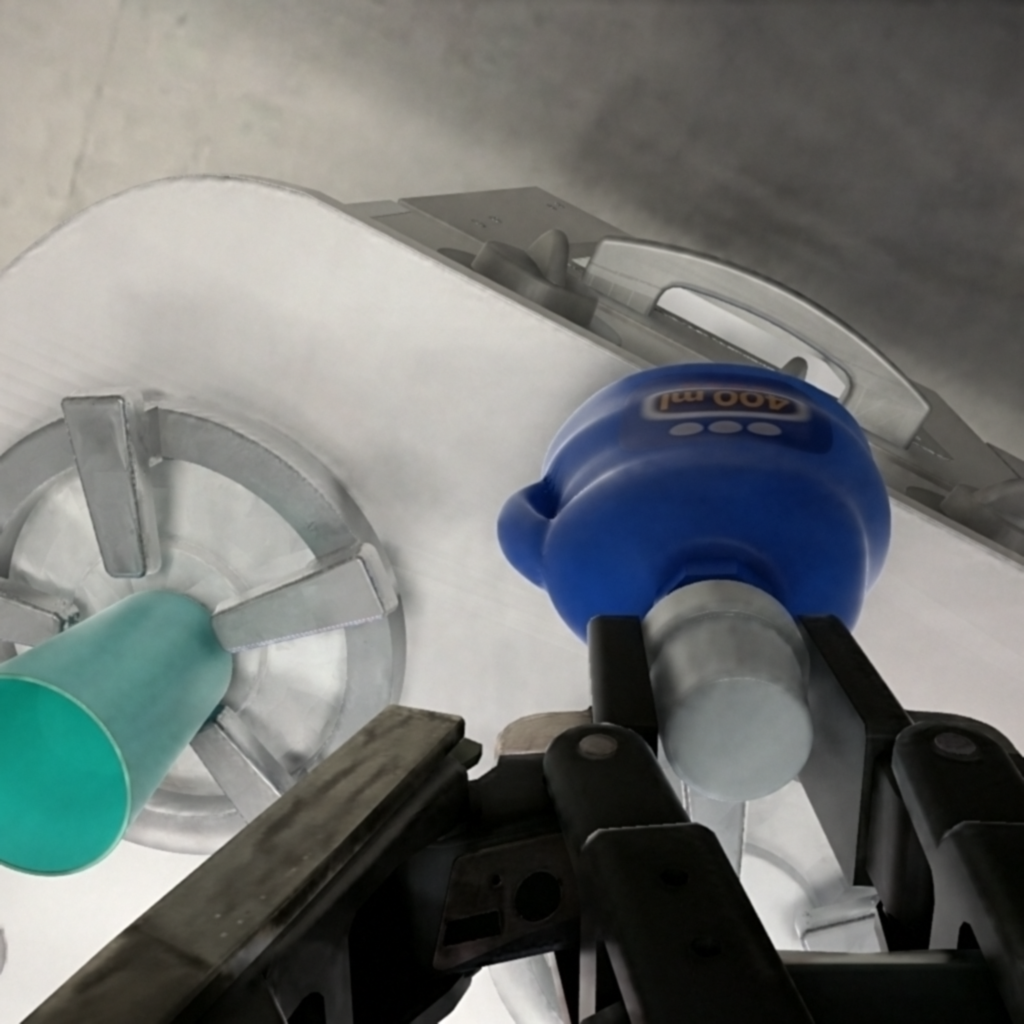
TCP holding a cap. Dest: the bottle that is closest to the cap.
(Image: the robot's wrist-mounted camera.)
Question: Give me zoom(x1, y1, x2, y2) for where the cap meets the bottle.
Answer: zoom(510, 540, 780, 810)
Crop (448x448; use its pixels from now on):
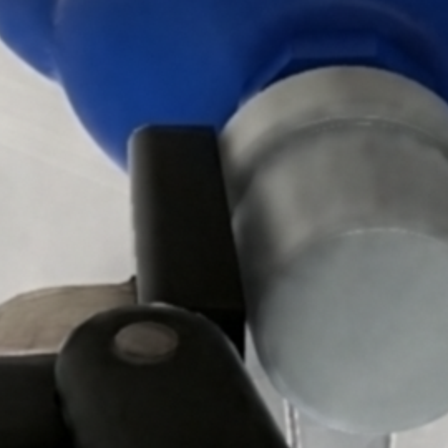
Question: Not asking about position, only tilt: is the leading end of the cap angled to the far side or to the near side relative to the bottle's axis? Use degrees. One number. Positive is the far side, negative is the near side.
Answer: -3
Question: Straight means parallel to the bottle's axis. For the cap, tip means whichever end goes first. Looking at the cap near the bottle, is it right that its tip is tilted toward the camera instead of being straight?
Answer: Yes
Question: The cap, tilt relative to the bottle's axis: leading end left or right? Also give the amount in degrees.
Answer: left, 7 degrees
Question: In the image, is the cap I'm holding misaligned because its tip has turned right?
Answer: No
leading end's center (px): (341, 194)
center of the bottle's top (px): (339, 150)
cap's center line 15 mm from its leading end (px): (363, 277)
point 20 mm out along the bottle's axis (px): (337, 240)
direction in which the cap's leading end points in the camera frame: [0.05, -0.33, 0.94]
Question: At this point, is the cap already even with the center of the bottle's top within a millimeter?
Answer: no
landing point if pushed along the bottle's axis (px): (341, 150)
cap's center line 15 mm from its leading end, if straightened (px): (340, 268)
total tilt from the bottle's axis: 8 degrees
